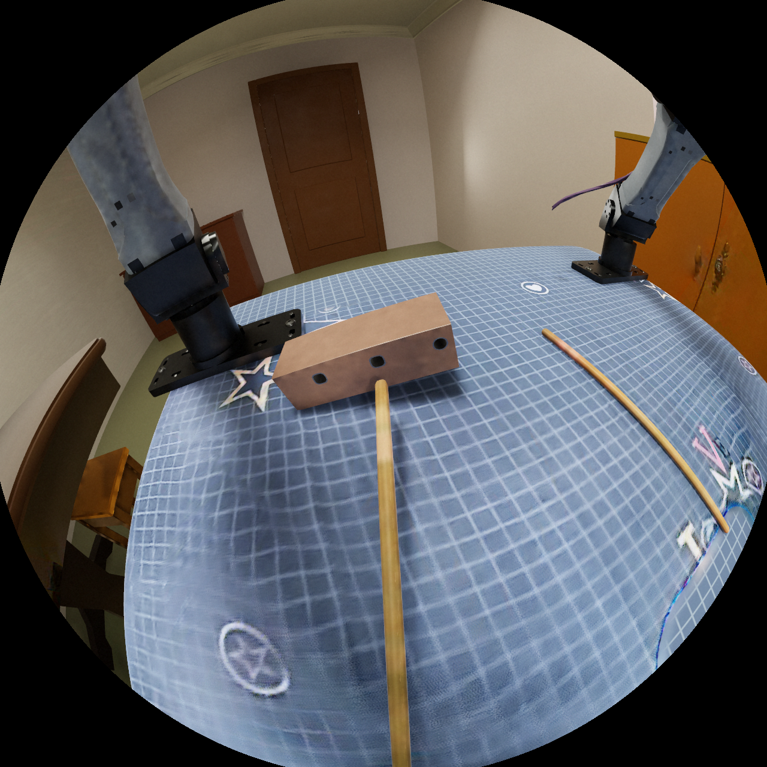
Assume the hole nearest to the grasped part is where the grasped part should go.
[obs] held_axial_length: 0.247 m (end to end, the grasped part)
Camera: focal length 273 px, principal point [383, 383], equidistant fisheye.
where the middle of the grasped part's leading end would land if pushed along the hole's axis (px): [380, 365]
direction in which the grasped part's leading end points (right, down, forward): [-0.04, -0.68, 0.73]
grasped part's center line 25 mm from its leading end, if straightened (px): [383, 415]
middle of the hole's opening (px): [377, 361]
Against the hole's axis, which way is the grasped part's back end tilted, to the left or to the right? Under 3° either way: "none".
none
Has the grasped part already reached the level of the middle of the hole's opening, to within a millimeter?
no
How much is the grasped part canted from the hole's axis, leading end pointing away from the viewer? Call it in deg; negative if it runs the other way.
1
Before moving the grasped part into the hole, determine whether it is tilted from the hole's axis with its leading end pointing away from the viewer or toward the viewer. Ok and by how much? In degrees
1° away
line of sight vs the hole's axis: 39°
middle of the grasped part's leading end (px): [381, 382]
